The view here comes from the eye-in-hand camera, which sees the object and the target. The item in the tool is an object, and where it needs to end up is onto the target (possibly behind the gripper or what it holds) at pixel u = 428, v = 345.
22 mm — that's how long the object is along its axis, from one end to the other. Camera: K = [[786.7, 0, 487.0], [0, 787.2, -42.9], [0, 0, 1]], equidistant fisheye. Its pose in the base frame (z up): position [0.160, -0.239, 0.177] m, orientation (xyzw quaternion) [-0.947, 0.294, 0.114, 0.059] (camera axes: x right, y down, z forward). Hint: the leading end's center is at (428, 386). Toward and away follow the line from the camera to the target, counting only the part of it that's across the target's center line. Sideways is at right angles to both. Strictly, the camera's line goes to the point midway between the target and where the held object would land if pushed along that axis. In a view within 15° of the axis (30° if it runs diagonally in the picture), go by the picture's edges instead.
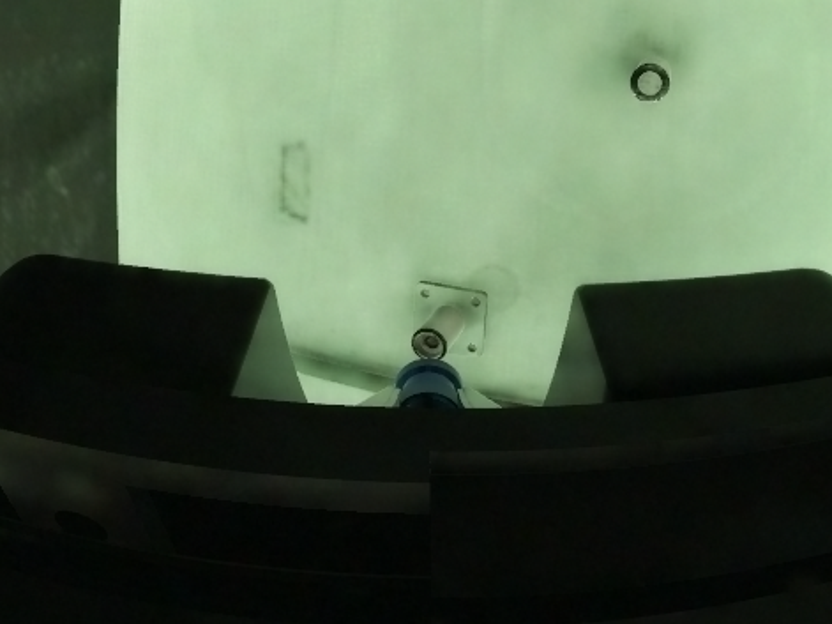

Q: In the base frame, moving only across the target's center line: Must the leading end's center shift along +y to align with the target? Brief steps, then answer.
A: Move right ≈ -5.4 mm, along [0.39, -0.92, 0.00]
Move farther from the camera ≈ -2.4 mm, along [-0.92, -0.39, 0.00]
y: -5.4 × -0.92 + -2.4 × -0.39 = 5.9 mm
Answer: Yes
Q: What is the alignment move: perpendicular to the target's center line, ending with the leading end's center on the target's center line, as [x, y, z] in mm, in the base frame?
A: [0.1, 5.9, 0.0]
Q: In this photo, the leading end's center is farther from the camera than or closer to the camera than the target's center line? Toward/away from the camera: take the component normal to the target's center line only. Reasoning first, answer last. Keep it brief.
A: Leading end at (428, 386), target at (428, 345)
Gap along the axis ≈ 9.7 mm
Pushed straight on, it lands at (442, 367)
Its miss has a component of 9.0 px farther from the camera
Scale that way ≈ 3.72 px/mm
Offset = 9.0 / 3.72 = 2.4 mm
Answer: Farther
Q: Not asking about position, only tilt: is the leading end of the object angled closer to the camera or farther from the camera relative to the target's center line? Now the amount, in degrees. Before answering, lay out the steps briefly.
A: Leading end at (428, 386)
10 mm back along its center line: (428, 408)
If it were straight, that would be at (412, 407)
The difference has a component of 6.7 px closer to the camera
At about 3.92 px/mm, that's 6.7 / 3.92 = 1.7 mm
Its rear end leans asin(1.7 / 10) = 10° that way, so its leading end points farther from the camera
Answer: 10° farther
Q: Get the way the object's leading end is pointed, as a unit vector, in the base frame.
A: [-0.26, 0.18, -0.95]
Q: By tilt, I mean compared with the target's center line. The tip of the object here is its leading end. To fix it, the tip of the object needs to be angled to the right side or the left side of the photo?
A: It needs to be angled to the right side.
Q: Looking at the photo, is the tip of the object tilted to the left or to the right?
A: To the left.
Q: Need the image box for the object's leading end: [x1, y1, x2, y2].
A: [394, 357, 462, 414]
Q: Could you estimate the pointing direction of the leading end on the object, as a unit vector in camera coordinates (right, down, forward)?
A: [-0.06, 0.05, 1.00]
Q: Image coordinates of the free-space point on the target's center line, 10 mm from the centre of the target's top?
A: (413, 364)
